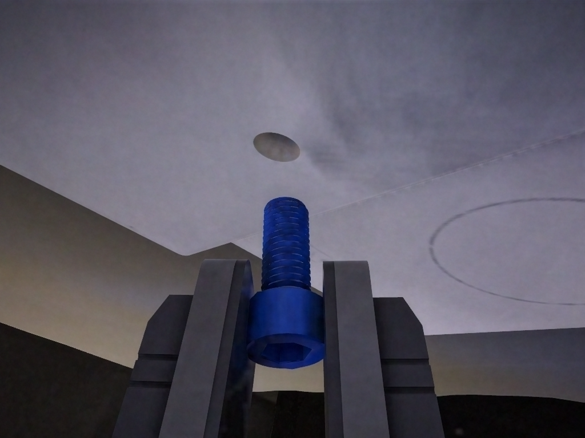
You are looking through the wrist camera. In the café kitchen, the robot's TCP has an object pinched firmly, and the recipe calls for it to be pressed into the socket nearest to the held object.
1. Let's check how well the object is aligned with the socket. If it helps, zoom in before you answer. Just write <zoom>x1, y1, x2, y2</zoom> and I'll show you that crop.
<zoom>150, 118, 470, 438</zoom>
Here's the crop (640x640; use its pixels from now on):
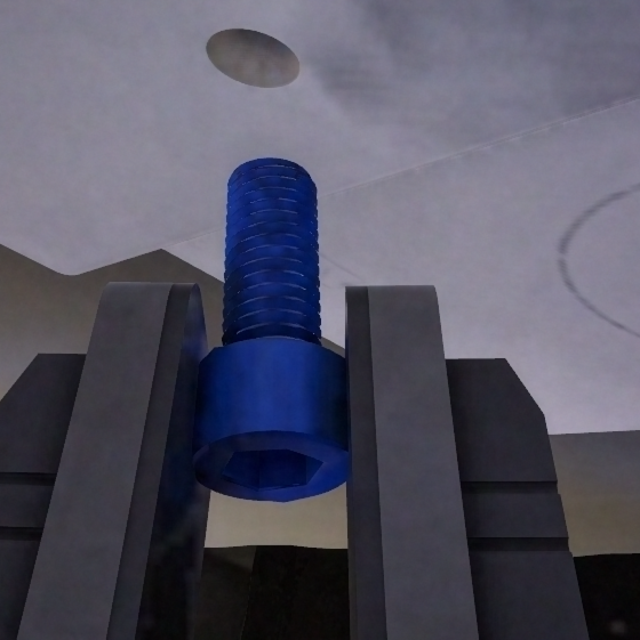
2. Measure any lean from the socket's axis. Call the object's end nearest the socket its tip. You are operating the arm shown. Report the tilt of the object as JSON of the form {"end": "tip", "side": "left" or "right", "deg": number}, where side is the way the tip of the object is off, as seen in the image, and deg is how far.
{"end": "tip", "side": "left", "deg": 12}
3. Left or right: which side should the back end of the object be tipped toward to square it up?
Left
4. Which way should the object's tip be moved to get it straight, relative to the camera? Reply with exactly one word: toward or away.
toward
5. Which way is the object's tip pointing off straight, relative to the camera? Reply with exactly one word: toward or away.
away
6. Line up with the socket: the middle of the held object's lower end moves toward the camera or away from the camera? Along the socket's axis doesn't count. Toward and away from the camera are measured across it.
Toward
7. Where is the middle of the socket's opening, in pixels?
(252, 60)
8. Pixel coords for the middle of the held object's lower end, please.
(272, 185)
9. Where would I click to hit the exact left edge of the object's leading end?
(227, 180)
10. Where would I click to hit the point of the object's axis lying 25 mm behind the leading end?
(273, 429)
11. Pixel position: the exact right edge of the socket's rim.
(298, 73)
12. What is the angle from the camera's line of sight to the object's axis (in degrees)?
50 deg
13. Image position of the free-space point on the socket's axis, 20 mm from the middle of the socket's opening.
(195, 246)
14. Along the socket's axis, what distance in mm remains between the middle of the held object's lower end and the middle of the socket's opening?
10 mm
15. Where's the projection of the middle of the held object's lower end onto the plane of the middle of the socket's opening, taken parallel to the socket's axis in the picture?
(297, 94)
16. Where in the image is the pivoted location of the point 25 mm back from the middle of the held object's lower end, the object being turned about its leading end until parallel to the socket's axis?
(200, 444)
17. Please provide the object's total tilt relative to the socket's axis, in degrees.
18 deg
